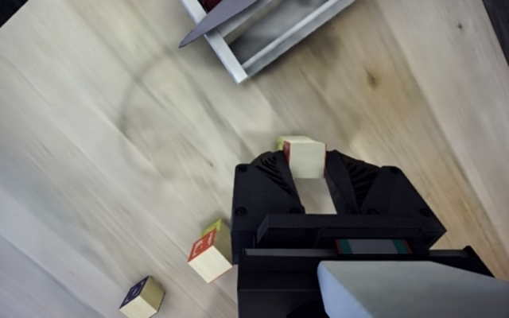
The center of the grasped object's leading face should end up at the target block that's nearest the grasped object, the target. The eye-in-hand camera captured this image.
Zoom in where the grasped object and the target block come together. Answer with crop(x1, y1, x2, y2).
crop(240, 100, 340, 200)
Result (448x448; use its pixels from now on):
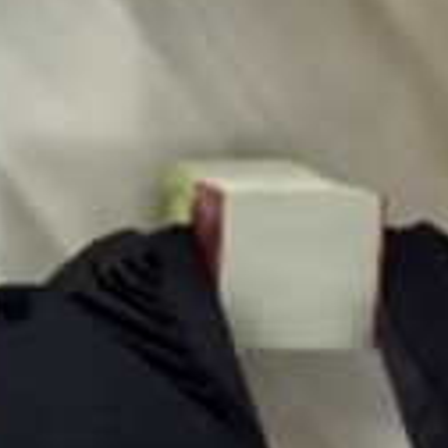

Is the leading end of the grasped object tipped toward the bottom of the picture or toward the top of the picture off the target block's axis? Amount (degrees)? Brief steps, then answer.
Leading end at (263, 250)
20 mm back along its center line: (287, 264)
If it were straight, that would be at (290, 275)
The difference has a component of 11.0 px toward the top of the picture
At about 5.1 px/mm, that's 11.0 / 5.1 = 2.2 mm
Its back end leans asin(2.2 / 20) = 6° that way, so its leading end points toward the bottom of the picture
Answer: down, 6°

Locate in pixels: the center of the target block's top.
(256, 247)

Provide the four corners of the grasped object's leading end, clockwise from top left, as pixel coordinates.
(195, 179), (339, 182), (331, 319), (189, 317)

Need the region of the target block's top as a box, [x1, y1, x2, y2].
[183, 179, 331, 313]

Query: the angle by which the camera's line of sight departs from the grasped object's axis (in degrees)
15°

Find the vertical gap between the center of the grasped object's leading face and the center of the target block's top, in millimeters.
3.8 mm

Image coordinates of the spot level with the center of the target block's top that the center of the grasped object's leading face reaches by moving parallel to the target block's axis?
(259, 246)
